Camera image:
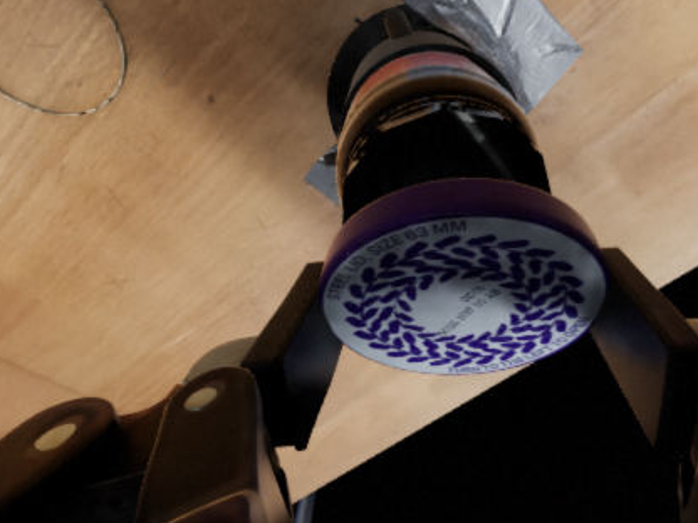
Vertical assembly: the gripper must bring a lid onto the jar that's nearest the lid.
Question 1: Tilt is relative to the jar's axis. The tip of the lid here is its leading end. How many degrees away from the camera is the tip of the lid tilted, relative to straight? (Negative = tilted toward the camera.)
-14.3°

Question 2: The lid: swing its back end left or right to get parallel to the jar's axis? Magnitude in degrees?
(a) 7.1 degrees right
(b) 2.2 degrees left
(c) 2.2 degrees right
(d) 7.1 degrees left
a

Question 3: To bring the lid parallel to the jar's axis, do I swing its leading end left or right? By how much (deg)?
left, 7.1 degrees

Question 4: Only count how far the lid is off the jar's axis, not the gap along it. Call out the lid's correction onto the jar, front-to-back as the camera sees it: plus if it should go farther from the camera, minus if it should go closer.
-8 mm

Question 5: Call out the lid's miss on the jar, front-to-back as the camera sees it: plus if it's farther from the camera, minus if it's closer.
+8 mm

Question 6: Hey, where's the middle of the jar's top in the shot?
x=448, y=215

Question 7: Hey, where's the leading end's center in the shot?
x=460, y=279

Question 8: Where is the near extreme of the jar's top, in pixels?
x=424, y=113

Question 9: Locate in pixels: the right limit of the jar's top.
x=553, y=190

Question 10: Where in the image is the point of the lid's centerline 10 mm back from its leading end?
x=463, y=314

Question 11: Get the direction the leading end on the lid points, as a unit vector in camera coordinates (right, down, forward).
[-0.02, -0.69, 0.72]

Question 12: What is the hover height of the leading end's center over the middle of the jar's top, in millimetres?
19 mm

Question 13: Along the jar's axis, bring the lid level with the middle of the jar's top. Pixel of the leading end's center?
x=450, y=239

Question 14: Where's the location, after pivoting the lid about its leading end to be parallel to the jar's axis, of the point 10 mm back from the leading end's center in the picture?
x=466, y=306
